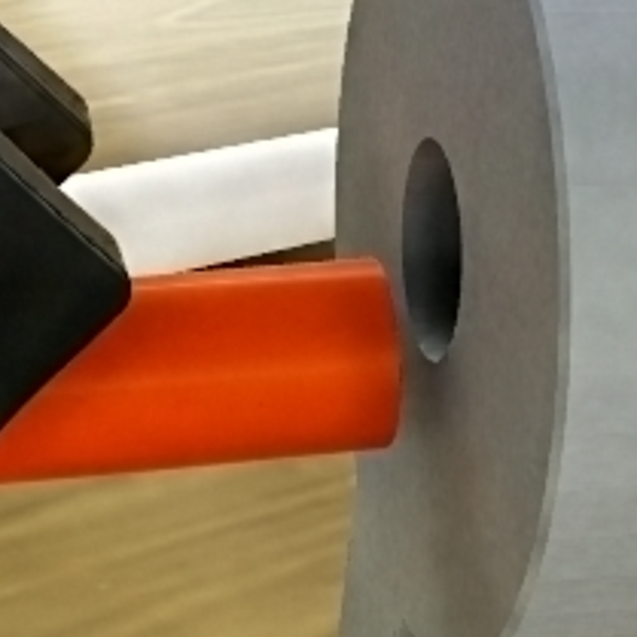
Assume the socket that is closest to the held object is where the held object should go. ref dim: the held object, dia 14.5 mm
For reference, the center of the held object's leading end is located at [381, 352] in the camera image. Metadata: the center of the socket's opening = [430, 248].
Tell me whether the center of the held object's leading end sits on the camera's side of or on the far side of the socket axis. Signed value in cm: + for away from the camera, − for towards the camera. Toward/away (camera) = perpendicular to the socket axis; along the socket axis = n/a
0.19
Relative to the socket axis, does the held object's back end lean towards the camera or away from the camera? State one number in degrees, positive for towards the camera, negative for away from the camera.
-3
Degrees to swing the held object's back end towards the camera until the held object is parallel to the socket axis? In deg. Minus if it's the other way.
3
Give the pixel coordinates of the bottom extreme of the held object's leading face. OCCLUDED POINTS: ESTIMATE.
[388, 448]
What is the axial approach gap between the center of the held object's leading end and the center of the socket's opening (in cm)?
0.36
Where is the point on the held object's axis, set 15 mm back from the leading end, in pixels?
[185, 369]
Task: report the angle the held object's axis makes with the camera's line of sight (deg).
79
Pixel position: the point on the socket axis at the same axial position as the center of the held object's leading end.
[384, 250]
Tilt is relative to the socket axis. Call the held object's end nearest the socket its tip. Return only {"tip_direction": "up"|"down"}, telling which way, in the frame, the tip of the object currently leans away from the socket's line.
{"tip_direction": "up"}
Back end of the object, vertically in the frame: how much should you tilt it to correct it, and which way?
2°, up
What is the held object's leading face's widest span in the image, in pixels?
191
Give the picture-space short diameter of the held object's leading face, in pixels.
37
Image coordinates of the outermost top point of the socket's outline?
[427, 137]
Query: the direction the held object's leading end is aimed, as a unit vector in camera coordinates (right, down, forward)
[0.96, -0.04, 0.28]
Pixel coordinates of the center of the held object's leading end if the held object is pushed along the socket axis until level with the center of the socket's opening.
[427, 350]
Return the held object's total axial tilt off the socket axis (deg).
4
